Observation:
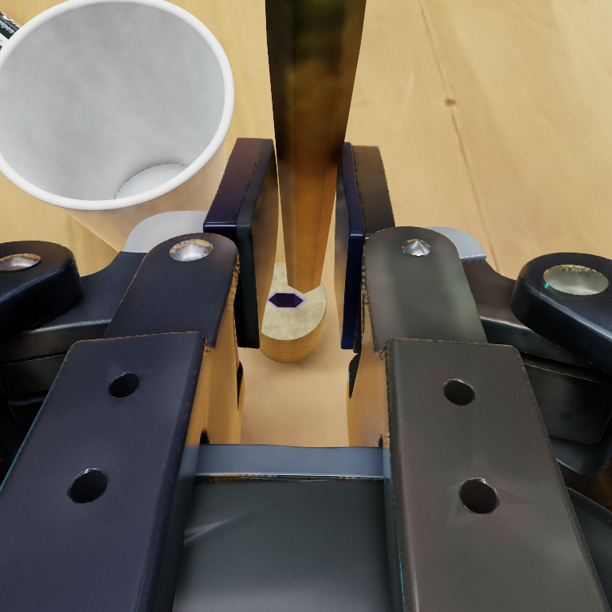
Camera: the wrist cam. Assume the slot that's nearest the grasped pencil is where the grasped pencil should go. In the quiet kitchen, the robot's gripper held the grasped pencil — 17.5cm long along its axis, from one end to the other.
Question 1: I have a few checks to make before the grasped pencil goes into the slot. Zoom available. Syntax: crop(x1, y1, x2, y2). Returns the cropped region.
crop(240, 230, 360, 350)
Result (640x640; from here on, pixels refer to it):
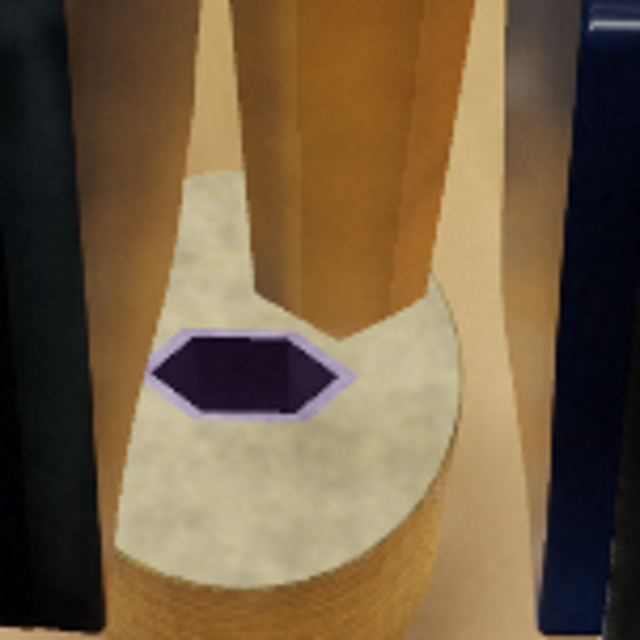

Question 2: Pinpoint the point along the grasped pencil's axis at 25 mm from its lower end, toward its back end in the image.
x=341, y=264

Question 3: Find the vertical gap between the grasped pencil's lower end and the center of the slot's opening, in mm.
11.1

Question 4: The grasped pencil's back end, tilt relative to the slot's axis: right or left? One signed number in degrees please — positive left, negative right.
0

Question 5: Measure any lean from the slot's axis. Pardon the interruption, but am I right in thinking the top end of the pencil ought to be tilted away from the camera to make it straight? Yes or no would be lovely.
Yes

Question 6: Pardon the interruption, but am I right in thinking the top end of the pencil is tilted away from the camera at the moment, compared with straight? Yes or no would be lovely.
No

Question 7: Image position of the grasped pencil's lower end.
x=338, y=338

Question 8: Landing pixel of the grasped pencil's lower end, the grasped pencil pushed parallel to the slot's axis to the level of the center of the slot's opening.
x=336, y=380
